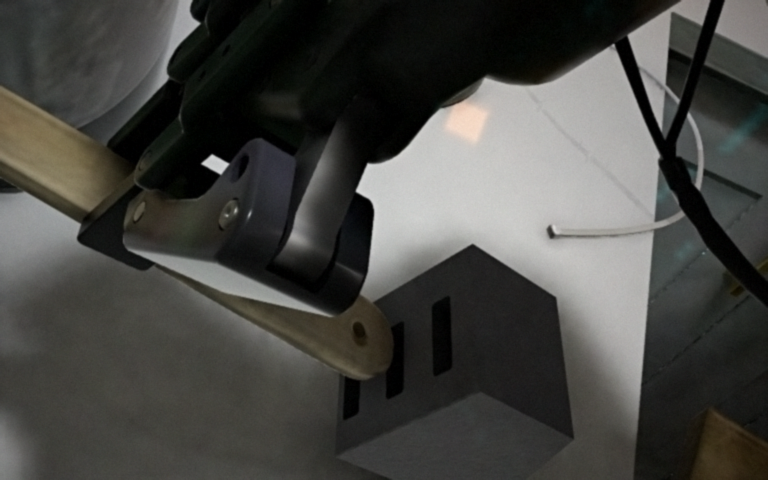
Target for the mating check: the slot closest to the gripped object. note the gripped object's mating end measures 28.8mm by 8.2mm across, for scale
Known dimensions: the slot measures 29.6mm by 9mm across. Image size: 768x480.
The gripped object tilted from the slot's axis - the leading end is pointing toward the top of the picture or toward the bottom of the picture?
down
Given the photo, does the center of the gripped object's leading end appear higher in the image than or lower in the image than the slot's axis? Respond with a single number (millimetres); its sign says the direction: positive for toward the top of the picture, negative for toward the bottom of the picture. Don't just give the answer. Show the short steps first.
Leading end at (386, 354), slot at (395, 359)
Gap along the axis ≈ 4.6 mm
Pushed straight in, it lands at (395, 358)
Its miss has a component of 0.9 px toward the top of the picture
Scale that way ≈ 2.79 px/mm
Offset = 0.9 / 2.79 = 0.3 mm
=> 0.3
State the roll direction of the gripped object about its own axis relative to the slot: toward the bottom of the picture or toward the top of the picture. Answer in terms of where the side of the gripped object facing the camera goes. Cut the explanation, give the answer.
down
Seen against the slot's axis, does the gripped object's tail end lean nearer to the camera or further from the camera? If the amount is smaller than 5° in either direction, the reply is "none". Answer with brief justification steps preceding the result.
If it were straight, the gripped object would be seen about 54° from end-on
It's seen about 51° from end-on
Its tail end leans 54 - 51 = 3° nearer to the camera, so its leading end points further from the camera
=> none
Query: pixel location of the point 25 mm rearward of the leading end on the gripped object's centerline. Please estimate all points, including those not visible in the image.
(336, 325)
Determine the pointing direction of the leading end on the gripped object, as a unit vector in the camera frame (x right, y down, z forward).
[0.68, 0.46, 0.57]
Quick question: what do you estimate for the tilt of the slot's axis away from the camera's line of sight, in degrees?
54°
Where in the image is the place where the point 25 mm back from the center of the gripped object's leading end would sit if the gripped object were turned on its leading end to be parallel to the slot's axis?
(333, 327)
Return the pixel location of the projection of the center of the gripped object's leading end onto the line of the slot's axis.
(385, 354)
